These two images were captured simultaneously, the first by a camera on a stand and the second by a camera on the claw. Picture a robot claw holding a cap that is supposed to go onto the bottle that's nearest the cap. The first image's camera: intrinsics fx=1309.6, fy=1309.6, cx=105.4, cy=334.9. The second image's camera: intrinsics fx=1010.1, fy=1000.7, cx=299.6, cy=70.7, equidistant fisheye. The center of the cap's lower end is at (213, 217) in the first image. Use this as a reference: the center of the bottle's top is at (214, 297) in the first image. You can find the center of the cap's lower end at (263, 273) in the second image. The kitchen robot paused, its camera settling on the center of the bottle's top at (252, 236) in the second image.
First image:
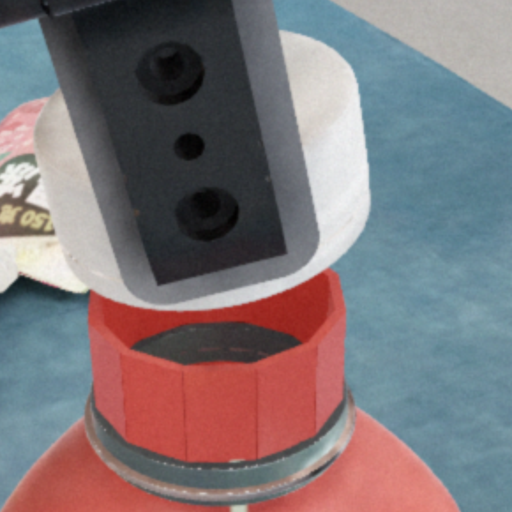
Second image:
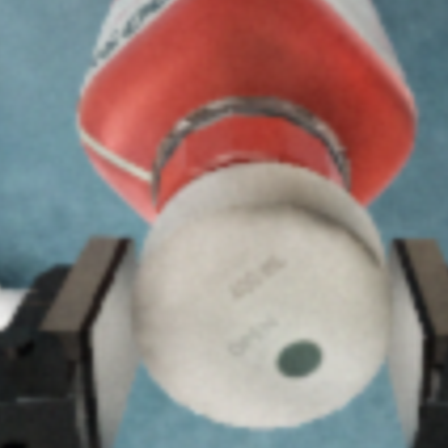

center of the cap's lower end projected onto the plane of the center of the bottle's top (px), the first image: (215, 291)
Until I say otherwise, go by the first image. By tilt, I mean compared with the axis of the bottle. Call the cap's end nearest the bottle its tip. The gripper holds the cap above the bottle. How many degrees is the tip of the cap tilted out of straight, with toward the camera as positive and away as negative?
-4°
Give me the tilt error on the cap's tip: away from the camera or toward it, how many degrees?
Away from the camera, 4°
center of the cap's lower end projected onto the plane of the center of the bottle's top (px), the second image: (261, 237)
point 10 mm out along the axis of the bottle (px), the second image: (253, 268)
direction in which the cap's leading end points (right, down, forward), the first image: [0.20, 0.78, 0.60]
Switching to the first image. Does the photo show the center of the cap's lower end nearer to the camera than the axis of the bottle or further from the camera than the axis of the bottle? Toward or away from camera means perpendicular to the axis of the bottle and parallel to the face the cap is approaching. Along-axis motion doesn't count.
further
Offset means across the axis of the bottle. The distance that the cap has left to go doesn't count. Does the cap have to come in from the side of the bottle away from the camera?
Yes
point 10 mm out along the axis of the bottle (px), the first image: (212, 232)
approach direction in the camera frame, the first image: [0.07, 0.83, 0.56]
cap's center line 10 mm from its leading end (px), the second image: (262, 302)
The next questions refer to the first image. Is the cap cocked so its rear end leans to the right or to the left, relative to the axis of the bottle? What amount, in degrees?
7 deg left
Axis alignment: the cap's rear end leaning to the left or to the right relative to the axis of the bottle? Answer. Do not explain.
left
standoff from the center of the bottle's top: 11.3 mm
